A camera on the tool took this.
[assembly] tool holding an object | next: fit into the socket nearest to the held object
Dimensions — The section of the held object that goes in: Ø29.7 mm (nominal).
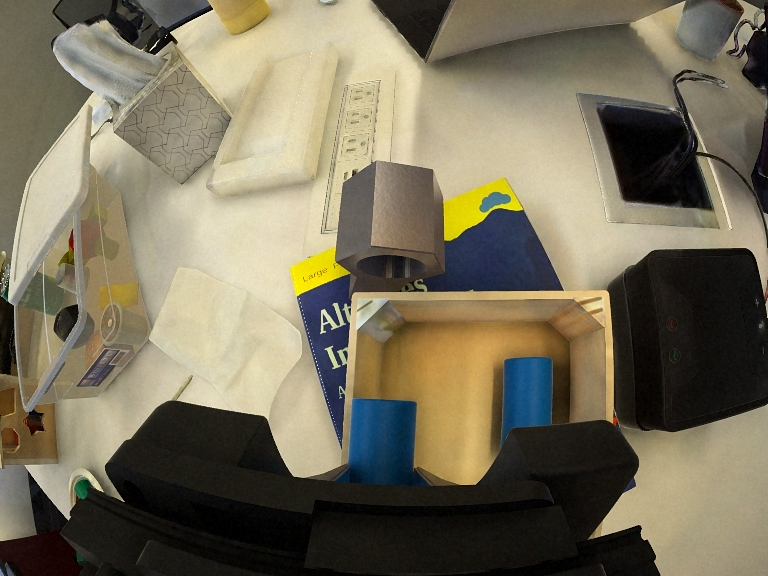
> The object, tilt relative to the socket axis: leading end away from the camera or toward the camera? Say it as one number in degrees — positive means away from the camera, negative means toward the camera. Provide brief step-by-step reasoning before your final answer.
If it were straight, the object would be seen about 93° from end-on
It's seen about 89° from end-on
Its rear end leans 93 - 89 = 4° toward the camera, so its leading end points away from the camera
So: 4
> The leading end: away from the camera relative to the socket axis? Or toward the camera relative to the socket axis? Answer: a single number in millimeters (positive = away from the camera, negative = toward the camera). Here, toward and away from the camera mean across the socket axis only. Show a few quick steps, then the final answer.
Leading end at (384, 399), socket at (391, 267)
Gap along the axis ≈ 61.5 mm
Pushed straight in, it lands at (390, 269)
Its miss has a component of 1.5 px away from the camera
Scale that way ≈ 0.66 px/mm
Offset = 1.5 / 0.66 = 2.3 mm
So: 2.3
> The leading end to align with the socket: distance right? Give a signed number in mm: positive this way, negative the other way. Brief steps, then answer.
Leading end at (384, 399), socket at (391, 267)
Gap along the axis ≈ 61.5 mm
Pushed straight in, it lands at (390, 269)
Its miss has a component of 1.1 px left
Scale that way ≈ 2.09 px/mm
Offset = 1.1 / 2.09 = 0.5 mm
So: 0.5
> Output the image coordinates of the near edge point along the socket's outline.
(391, 255)
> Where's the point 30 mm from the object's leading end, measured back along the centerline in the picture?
(380, 464)
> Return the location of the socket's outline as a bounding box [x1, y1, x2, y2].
[356, 255, 426, 278]
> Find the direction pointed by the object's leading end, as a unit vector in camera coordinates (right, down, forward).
[0.05, -0.94, 0.33]
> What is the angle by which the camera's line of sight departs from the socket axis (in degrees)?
71°
